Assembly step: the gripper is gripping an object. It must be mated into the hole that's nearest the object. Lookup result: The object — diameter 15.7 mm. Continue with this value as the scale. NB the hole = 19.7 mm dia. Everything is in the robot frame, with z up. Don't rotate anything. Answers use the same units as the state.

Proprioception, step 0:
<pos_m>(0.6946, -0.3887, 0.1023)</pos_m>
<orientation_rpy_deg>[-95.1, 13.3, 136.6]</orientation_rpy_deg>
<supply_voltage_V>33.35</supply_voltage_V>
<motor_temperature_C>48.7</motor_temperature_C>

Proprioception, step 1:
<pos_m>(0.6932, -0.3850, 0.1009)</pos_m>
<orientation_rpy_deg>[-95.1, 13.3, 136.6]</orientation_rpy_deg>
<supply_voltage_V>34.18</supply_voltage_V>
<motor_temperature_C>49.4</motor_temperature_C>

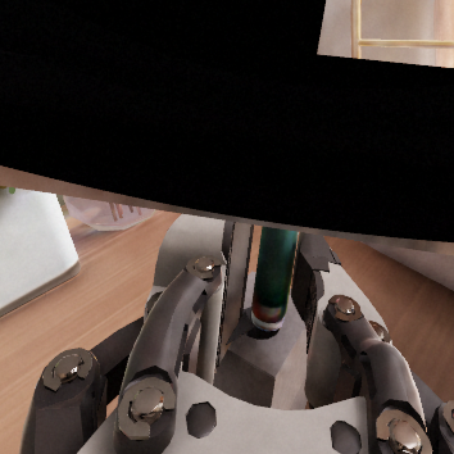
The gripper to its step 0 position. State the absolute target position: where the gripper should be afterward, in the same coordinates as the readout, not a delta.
(0.6946, -0.3887, 0.1023)
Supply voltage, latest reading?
34.18 V
